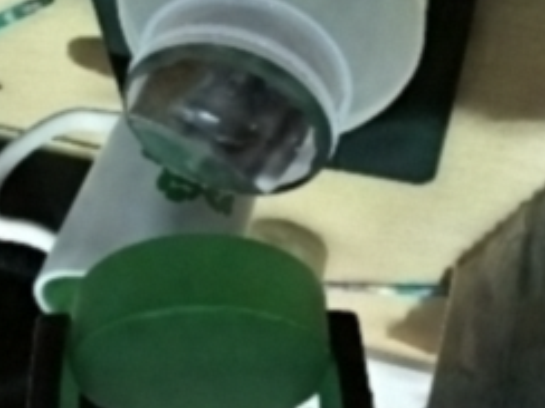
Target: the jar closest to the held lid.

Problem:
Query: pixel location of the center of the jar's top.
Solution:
(222, 129)
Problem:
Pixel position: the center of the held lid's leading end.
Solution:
(200, 311)
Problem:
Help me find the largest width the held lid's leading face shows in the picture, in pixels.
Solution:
251 px
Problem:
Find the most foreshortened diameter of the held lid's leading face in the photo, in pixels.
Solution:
137 px
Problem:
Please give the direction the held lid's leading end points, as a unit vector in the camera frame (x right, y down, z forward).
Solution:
[-0.04, -0.83, 0.55]
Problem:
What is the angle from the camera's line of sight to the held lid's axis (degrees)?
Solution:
58°
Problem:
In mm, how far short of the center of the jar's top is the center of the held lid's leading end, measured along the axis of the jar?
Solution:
30 mm
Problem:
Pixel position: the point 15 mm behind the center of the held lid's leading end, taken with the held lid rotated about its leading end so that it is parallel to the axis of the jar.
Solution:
(182, 368)
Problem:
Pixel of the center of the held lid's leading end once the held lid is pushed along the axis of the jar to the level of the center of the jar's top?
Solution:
(232, 213)
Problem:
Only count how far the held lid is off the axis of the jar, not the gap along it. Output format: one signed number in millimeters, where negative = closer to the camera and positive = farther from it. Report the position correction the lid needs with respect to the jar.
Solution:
-31
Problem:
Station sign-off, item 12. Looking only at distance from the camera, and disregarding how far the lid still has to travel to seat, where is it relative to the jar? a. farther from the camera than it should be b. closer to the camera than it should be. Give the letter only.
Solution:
a
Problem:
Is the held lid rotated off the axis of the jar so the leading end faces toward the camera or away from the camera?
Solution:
away
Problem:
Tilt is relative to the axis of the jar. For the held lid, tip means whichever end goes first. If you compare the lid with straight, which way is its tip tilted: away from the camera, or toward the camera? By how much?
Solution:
Away from the camera, 10 degrees
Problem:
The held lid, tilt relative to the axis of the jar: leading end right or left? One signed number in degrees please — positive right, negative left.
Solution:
-15
